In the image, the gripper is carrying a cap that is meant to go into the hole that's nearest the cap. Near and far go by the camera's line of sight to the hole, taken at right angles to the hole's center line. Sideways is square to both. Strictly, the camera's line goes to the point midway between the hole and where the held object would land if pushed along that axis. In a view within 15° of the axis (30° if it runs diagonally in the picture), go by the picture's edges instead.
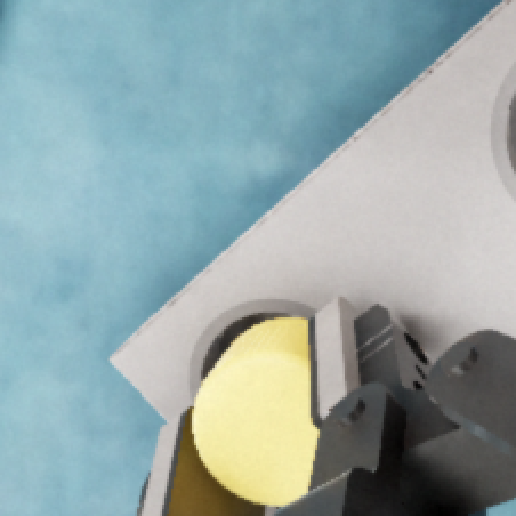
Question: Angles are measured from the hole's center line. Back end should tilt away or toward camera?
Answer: away

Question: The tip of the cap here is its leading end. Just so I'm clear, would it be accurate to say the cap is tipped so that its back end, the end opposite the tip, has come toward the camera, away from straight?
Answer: Yes

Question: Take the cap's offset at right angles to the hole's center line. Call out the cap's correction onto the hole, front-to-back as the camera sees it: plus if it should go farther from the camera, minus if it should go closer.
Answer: +2.0 mm

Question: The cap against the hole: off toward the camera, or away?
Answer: toward the camera

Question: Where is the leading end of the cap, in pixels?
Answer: (293, 394)

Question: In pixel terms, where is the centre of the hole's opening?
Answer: (278, 388)

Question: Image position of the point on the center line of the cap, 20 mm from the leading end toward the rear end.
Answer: (271, 431)

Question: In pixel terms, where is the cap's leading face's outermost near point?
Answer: (331, 329)

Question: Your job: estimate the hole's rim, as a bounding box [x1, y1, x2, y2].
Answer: [201, 312, 357, 460]

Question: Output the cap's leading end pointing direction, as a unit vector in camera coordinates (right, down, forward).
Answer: [0.17, -0.36, 0.92]

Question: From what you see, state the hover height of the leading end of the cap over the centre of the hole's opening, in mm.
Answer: 3.0 mm

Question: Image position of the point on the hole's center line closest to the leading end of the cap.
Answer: (274, 394)

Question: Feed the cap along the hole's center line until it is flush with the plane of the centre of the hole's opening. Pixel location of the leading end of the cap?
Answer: (297, 388)
